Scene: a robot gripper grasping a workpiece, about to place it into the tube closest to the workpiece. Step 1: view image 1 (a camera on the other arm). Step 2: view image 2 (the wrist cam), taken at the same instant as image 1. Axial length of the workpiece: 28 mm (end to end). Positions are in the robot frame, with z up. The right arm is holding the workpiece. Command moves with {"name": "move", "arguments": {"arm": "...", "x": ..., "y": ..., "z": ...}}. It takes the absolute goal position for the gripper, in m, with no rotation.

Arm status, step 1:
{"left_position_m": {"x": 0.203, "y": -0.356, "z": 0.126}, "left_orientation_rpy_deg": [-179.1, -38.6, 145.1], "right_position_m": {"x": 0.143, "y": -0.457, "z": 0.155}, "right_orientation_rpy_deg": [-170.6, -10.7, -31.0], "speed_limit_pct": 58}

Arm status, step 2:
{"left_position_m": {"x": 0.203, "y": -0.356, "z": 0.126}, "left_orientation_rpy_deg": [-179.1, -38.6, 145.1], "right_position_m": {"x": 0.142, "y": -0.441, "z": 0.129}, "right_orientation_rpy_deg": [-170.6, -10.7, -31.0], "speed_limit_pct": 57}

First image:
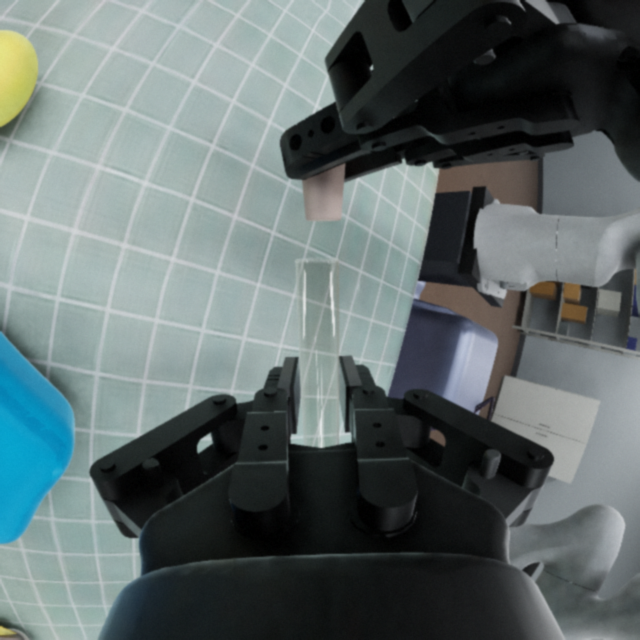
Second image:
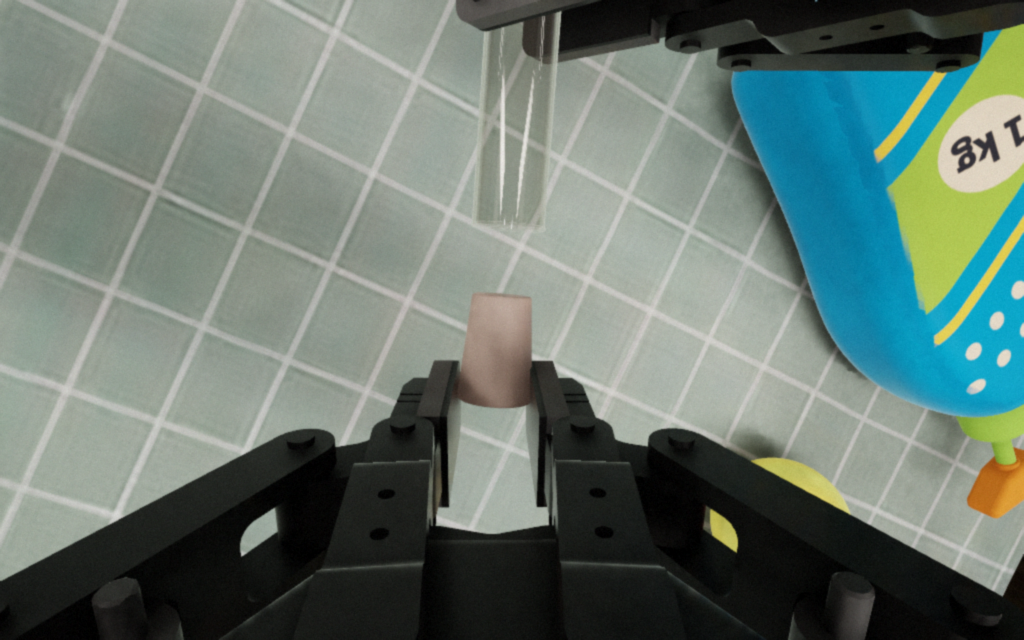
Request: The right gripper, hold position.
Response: {"name": "move", "arguments": {"arm": "right", "x": 0.142, "y": -0.441, "z": 0.129}}

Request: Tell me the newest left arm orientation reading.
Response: [-179.1, -38.6, 145.1]
